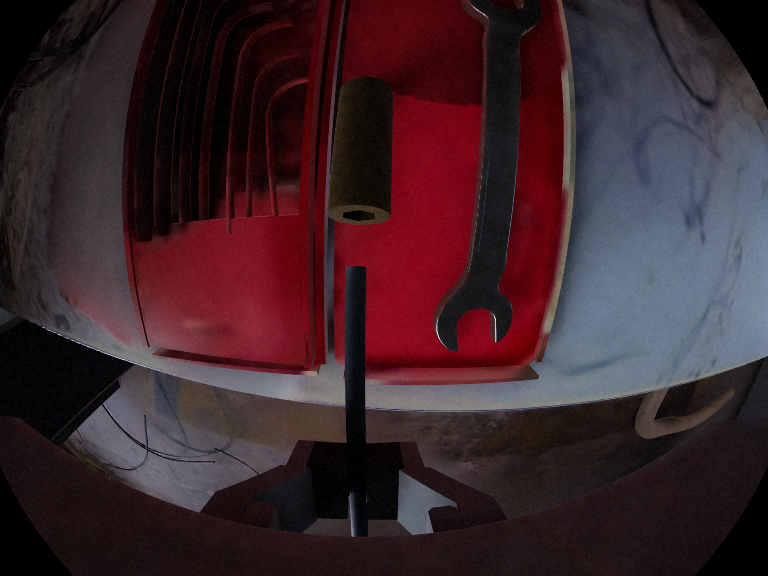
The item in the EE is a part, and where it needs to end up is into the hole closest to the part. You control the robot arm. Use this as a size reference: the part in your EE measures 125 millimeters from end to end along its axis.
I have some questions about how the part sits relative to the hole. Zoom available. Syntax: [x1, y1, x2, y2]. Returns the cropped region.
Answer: [240, 180, 460, 400]
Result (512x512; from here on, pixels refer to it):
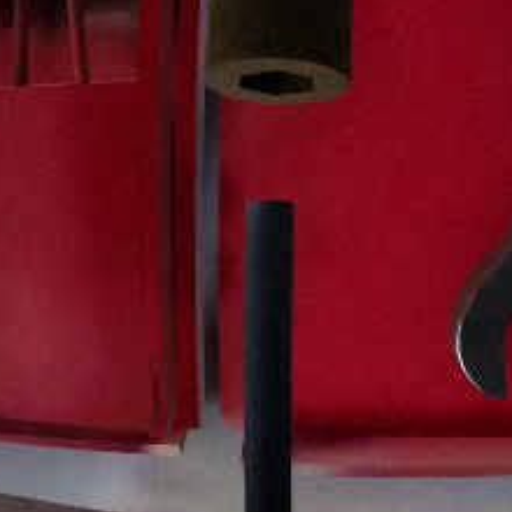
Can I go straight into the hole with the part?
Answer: No. Move the part 1.8 mm closer to the camera. Then guide it straight in.
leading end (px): (270, 203)
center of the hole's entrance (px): (277, 83)
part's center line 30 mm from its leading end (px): (270, 461)
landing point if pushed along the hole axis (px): (275, 88)
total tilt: 2°
